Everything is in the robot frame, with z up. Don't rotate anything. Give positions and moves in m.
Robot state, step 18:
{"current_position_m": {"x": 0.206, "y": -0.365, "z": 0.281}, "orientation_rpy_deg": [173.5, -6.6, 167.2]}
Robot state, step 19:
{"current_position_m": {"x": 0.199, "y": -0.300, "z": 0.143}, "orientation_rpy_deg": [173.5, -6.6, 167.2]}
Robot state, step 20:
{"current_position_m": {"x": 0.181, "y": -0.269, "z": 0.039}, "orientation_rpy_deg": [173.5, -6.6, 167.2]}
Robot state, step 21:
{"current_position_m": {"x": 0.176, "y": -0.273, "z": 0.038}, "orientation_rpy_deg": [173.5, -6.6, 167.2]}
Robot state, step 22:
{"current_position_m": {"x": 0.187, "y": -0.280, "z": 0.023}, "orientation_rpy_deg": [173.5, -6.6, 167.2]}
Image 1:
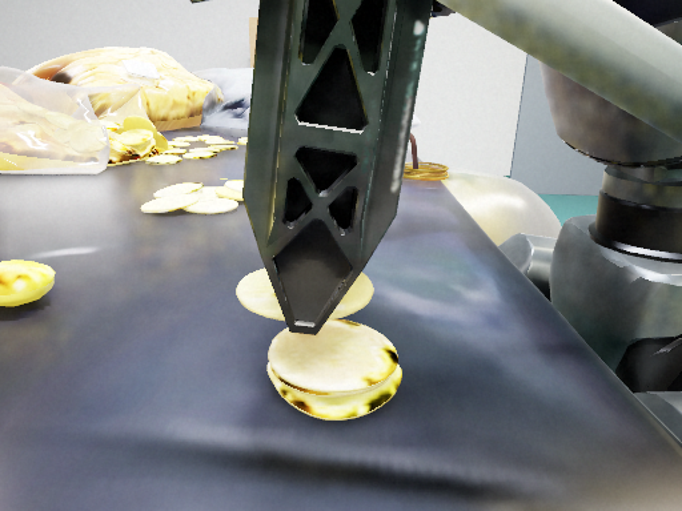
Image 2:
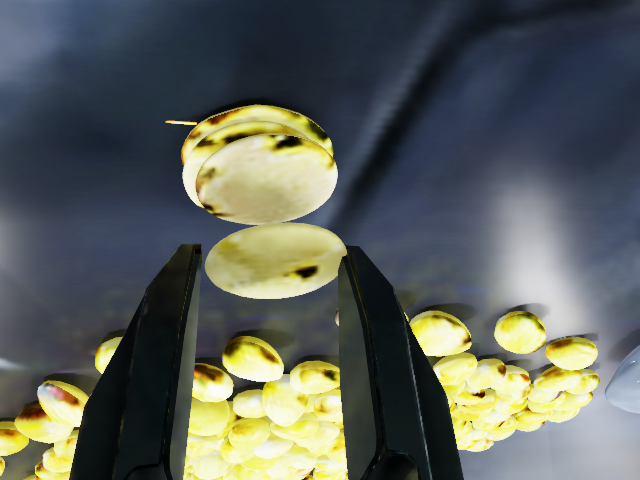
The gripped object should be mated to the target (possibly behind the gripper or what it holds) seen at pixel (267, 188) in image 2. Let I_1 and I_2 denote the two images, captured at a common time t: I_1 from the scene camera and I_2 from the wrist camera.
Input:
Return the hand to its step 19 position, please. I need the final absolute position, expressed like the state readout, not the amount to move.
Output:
{"x": 0.199, "y": -0.300, "z": 0.143}

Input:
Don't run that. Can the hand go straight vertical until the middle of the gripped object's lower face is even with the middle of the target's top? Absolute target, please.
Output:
{"x": 0.187, "y": -0.280, "z": 0.008}

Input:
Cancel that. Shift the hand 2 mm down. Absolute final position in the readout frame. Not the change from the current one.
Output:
{"x": 0.187, "y": -0.280, "z": 0.021}
